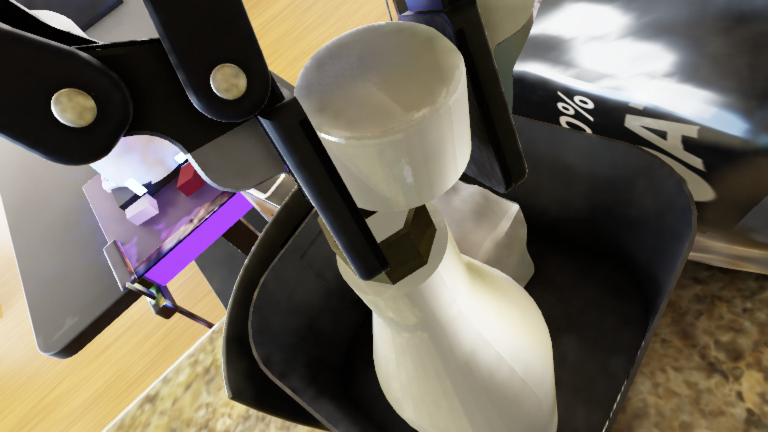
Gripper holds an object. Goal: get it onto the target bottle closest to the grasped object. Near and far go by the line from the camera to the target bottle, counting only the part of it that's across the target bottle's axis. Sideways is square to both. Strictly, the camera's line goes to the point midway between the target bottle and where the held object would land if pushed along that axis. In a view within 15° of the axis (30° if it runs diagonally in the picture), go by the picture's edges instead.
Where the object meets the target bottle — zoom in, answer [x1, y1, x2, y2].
[250, 0, 610, 360]
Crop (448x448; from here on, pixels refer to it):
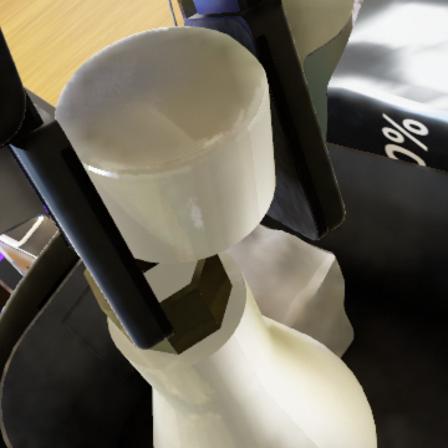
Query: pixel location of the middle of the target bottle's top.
(145, 256)
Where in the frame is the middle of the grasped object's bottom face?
(180, 185)
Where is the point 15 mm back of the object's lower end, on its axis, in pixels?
(162, 116)
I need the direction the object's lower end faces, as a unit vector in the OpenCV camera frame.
[0.19, 0.53, 0.82]
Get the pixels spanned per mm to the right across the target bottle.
5.4
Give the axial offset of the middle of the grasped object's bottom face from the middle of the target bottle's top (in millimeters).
13 mm
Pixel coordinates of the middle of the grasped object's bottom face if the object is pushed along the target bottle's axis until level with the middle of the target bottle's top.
(202, 231)
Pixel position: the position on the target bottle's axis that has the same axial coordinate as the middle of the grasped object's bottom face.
(117, 214)
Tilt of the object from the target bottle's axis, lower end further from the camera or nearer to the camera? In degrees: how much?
Further, 3 deg
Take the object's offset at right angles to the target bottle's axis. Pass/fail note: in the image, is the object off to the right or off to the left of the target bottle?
Off to the right
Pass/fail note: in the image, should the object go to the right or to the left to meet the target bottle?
To the left
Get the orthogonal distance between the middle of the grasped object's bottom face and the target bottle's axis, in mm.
12 mm
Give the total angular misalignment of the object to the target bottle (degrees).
8 deg
